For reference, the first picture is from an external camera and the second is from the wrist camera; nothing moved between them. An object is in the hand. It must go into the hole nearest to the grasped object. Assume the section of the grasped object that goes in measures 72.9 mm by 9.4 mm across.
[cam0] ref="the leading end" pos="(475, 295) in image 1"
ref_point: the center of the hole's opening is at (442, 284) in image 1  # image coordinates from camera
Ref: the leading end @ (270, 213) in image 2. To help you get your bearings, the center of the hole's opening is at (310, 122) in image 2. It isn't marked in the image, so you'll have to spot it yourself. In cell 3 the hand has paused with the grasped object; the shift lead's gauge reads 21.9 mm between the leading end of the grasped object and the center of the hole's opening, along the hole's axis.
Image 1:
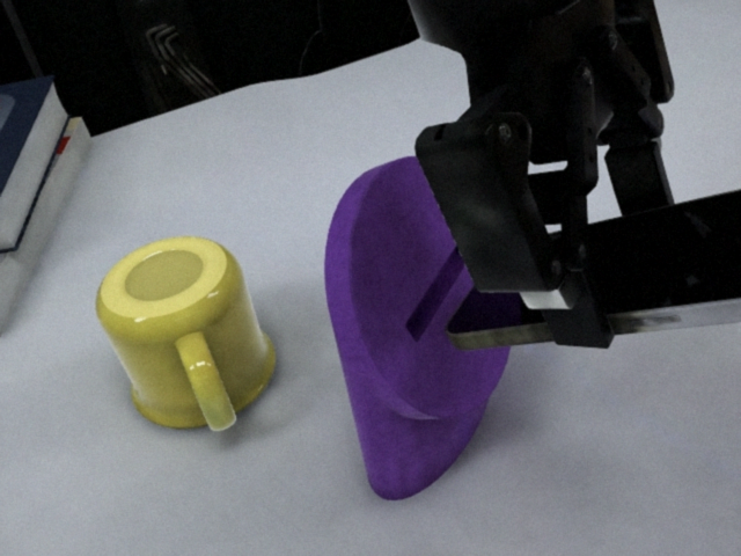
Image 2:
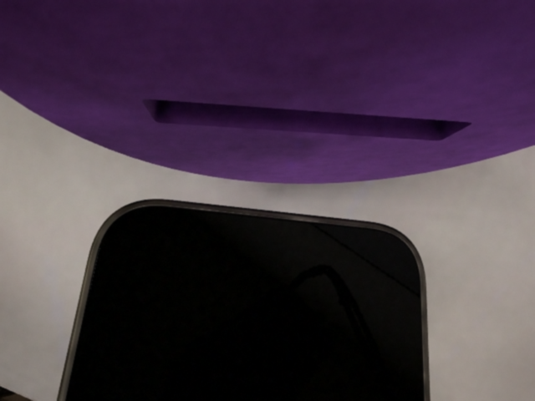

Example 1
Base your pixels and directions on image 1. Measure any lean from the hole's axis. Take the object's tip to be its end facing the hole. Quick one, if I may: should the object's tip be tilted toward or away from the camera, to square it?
Toward

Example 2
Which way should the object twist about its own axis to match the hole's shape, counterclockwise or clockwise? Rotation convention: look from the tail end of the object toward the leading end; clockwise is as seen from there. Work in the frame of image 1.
Counterclockwise

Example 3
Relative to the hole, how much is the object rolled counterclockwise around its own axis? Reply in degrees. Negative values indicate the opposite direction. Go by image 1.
-2

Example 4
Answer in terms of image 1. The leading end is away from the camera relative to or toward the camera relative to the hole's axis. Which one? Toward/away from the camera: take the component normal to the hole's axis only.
Toward

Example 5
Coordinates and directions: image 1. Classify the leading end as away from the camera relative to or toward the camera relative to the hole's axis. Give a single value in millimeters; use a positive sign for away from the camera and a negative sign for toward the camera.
-5.1

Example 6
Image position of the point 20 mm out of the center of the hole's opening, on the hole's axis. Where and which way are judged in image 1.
(475, 278)

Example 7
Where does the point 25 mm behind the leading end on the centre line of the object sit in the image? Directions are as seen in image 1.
(518, 287)

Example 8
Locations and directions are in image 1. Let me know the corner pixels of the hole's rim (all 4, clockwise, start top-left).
(465, 231), (475, 249), (416, 343), (404, 325)

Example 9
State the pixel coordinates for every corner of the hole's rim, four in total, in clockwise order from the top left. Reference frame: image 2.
(140, 98), (474, 122), (440, 140), (155, 122)

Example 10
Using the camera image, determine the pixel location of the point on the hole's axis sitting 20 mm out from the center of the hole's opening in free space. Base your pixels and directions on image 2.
(310, 204)

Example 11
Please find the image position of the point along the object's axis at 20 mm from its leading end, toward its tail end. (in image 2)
(263, 301)

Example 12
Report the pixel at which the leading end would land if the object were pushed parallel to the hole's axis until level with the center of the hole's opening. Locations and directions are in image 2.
(272, 126)

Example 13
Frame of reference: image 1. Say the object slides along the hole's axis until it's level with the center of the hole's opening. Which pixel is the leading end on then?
(439, 301)

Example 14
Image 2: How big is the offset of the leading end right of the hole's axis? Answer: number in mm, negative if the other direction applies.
-9.3

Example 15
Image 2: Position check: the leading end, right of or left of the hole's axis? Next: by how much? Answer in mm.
9.3 mm left
